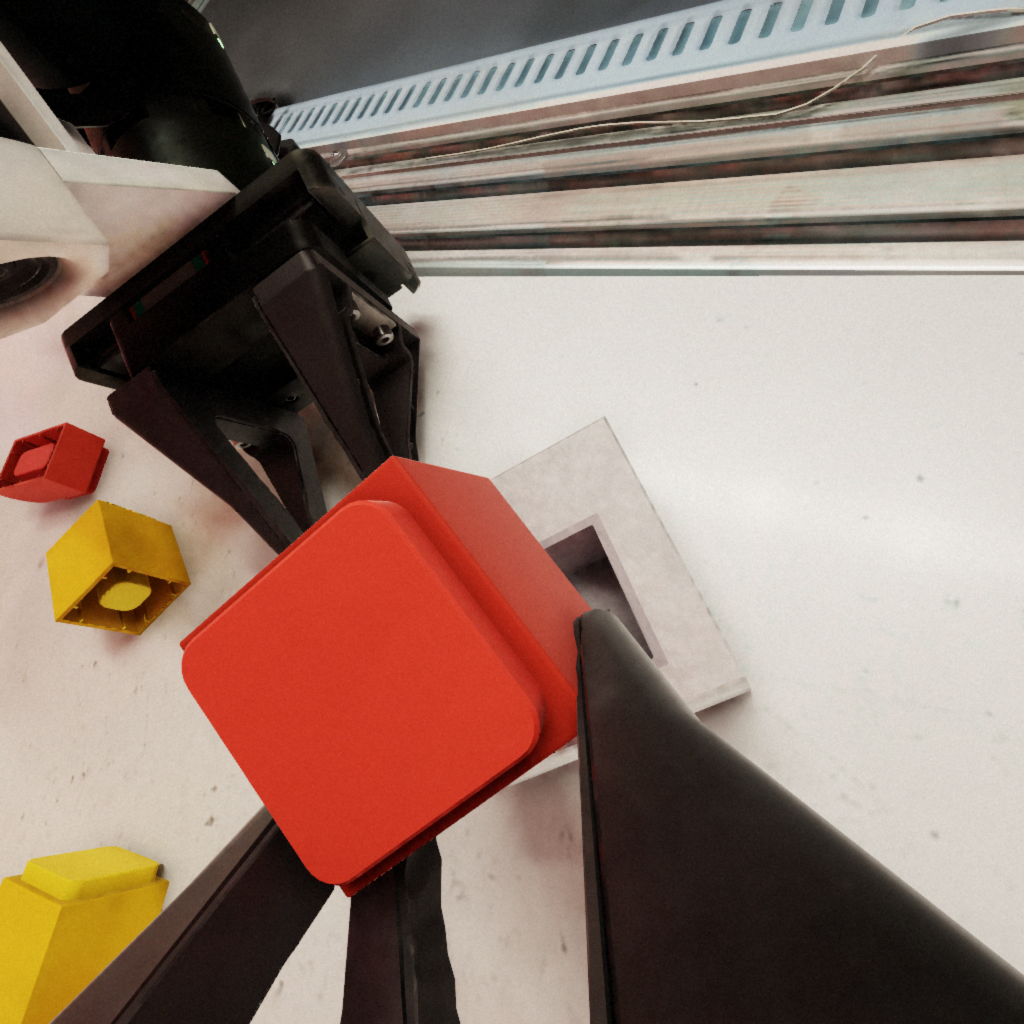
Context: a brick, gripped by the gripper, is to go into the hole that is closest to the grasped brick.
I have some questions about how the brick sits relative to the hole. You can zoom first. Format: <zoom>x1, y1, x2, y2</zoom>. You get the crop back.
<zoom>220, 260, 820, 860</zoom>
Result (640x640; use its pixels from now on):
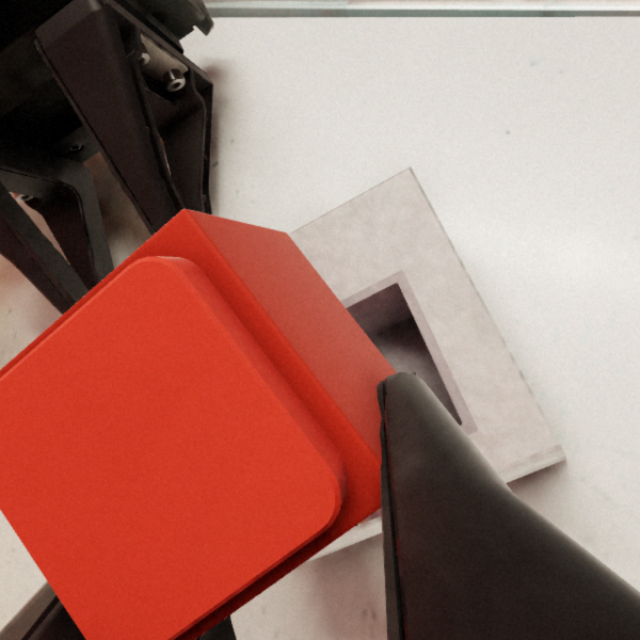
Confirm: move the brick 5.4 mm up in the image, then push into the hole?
Not yet. Swing the brick's tail end 15 deg up in the image and 21 deg away from the camera, pivoting on its leading end. Turn it 12 deg clockwise, as seen from its tail end. Then make that move, and guide it straight in.
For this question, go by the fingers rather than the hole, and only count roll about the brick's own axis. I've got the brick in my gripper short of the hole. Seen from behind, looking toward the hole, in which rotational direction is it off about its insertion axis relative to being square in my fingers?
Counter-clockwise
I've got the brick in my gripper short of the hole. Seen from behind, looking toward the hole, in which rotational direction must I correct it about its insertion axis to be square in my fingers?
Clockwise
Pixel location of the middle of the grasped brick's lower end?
(270, 371)
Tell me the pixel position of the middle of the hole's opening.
(357, 381)
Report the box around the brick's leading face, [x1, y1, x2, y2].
[141, 231, 413, 510]
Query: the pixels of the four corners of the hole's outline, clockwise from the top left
(270, 346), (397, 282), (462, 424), (314, 488)
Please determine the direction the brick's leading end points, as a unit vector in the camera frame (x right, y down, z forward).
[0.20, -0.01, 0.98]
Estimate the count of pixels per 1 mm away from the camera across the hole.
4.4
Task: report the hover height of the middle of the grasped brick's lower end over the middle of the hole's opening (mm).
34.0 mm
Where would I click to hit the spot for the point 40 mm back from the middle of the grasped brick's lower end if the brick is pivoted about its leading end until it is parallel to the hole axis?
(82, 289)
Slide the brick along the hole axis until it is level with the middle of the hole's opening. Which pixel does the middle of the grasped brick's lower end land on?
(347, 405)
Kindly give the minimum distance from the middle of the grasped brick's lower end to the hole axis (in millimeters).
5.4 mm
